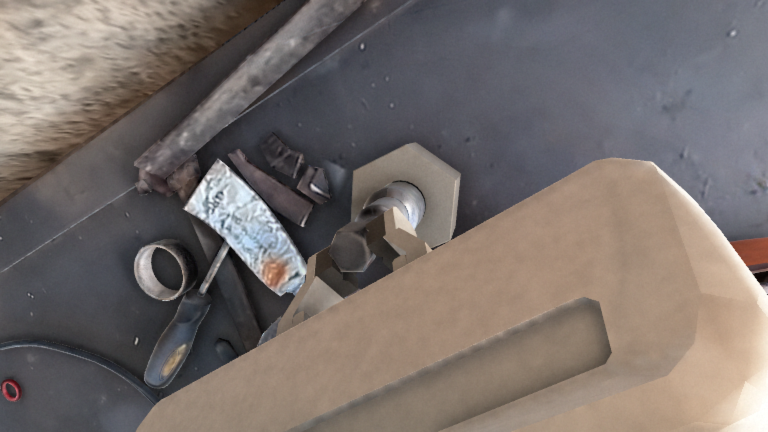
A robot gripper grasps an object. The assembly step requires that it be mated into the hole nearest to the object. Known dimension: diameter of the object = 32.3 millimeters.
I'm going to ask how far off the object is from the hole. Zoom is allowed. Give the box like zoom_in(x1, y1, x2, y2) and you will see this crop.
zoom_in(330, 160, 440, 270)
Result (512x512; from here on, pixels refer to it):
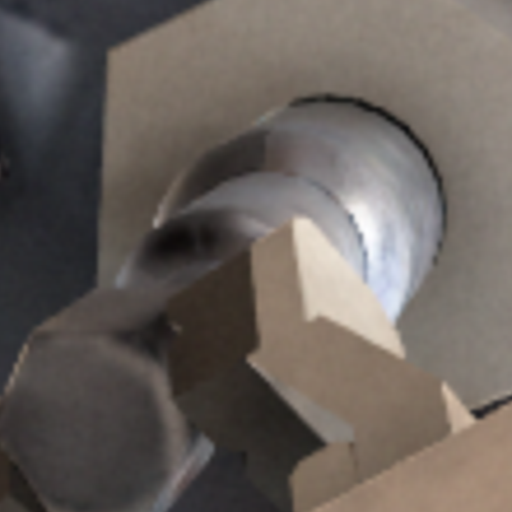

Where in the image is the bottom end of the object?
(328, 215)

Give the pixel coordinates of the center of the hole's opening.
(330, 210)

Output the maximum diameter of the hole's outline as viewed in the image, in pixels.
234 px

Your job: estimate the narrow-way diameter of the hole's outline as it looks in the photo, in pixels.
224 px

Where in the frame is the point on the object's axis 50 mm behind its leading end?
(248, 288)

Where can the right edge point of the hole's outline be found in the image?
(446, 215)

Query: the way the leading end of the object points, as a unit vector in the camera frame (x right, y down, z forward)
[0.22, -0.19, 0.96]

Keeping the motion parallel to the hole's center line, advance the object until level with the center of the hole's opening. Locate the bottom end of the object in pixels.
(332, 211)

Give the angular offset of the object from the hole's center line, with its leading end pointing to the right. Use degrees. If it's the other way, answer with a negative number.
-1

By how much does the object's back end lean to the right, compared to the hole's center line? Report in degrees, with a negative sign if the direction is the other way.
1

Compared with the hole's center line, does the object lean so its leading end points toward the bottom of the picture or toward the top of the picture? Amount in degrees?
Down, 1°
